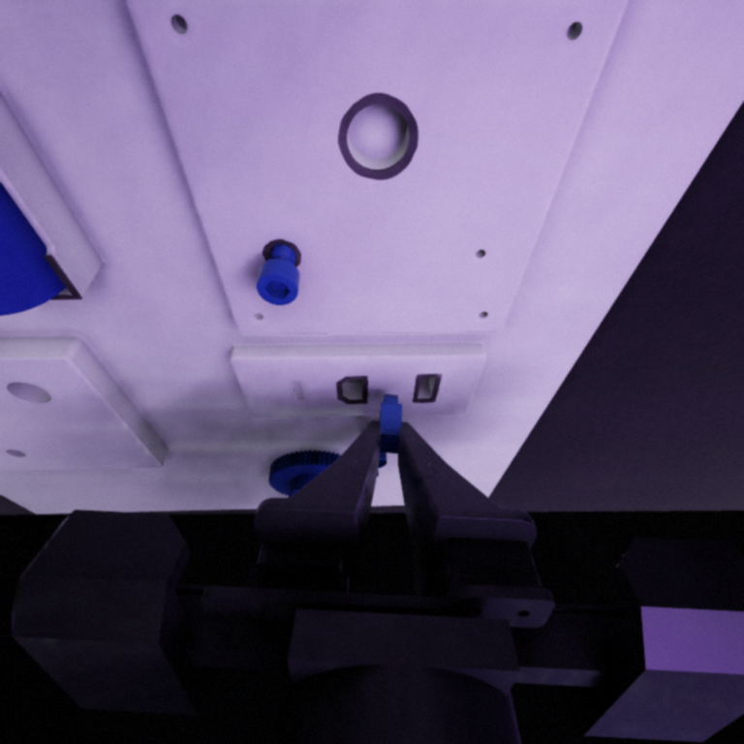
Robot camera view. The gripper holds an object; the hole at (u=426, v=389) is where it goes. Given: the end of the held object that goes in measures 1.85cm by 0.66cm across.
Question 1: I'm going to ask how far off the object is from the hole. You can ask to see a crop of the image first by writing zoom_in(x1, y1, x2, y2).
zoom_in(300, 320, 470, 490)
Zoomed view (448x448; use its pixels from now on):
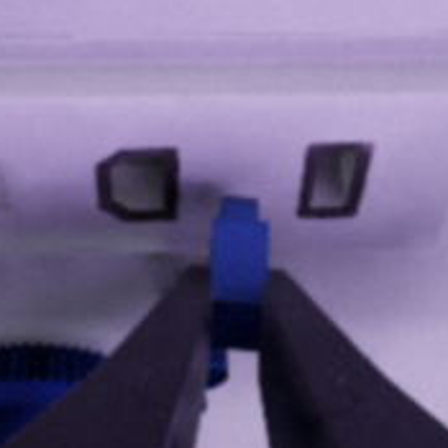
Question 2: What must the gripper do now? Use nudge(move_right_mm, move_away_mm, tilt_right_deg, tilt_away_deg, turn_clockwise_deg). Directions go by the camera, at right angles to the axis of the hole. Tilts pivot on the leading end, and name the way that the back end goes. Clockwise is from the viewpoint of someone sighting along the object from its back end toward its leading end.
nudge(19.4, 0.5, 1, 24, -3)
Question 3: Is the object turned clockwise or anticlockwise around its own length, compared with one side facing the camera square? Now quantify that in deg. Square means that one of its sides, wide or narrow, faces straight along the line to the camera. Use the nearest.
6° clockwise
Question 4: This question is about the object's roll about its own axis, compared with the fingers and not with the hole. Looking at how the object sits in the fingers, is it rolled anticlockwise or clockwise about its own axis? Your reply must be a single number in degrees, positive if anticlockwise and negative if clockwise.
-3
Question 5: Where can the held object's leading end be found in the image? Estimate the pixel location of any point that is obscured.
[234, 239]
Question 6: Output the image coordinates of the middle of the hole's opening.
[333, 182]
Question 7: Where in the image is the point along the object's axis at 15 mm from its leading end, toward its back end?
[235, 287]
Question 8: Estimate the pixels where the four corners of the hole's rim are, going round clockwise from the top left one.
[319, 151], [360, 151], [346, 210], [308, 211]
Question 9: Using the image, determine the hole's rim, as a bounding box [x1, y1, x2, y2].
[308, 151, 360, 211]
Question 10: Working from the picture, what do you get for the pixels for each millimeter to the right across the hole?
5.3
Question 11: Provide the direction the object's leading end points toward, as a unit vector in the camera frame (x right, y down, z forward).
[0.03, -0.47, 0.88]
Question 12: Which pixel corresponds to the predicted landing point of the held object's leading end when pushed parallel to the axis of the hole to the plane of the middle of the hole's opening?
[231, 191]
